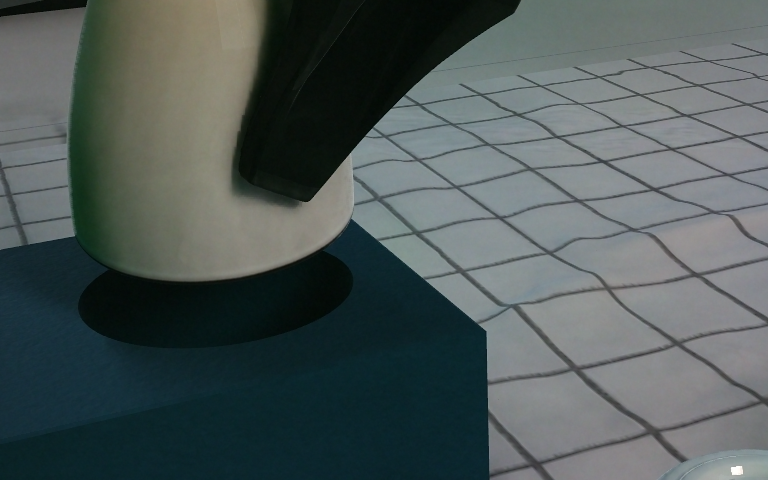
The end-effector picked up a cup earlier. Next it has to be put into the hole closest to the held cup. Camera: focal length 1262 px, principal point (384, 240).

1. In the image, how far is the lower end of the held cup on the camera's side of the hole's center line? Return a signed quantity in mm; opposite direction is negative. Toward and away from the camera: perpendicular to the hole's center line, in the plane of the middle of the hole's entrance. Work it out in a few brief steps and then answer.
Lower end at (214, 211), hole at (217, 288)
Gap along the axis ≈ 24.0 mm
Pushed straight in, it lands at (223, 291)
Its miss has a component of 3.9 px towards the camera
Scale that way ≈ 1.39 px/mm
Offset = 3.9 / 1.39 = 2.8 mm
So: 2.8

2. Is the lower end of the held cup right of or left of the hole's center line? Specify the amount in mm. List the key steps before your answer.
Lower end at (214, 211), hole at (217, 288)
Gap along the axis ≈ 24.0 mm
Pushed straight in, it lands at (223, 291)
Its miss has a component of 5.8 px right
Scale that way ≈ 3.59 px/mm
Offset = 5.8 / 3.59 = 1.6 mm
So: 1.6 mm right

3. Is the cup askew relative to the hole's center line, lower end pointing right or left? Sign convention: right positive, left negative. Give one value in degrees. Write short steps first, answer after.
Lower end at (214, 211)
50 mm back along its center line: (200, 41)
If it were straight, that would be at (196, 29)
The difference has a component of 3.4 px right
At about 3.95 px/mm, that's 3.4 / 3.95 = 0.9 mm
Its upper end leans asin(0.9 / 50) = 1° that way, so its lower end points left
So: -1

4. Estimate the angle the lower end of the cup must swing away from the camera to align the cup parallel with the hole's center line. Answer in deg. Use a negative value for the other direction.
-11

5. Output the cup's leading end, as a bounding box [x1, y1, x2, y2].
[72, 145, 354, 288]

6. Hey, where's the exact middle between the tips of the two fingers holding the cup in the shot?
(193, 121)

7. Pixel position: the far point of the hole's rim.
(212, 239)

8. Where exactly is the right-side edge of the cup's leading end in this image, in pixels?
(352, 199)

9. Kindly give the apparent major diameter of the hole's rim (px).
276

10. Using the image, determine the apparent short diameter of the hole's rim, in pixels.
106

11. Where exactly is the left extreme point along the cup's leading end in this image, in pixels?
(72, 223)

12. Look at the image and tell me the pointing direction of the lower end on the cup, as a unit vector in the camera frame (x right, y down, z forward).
[0.00, 0.84, 0.54]

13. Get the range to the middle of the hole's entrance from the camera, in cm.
36.0 cm
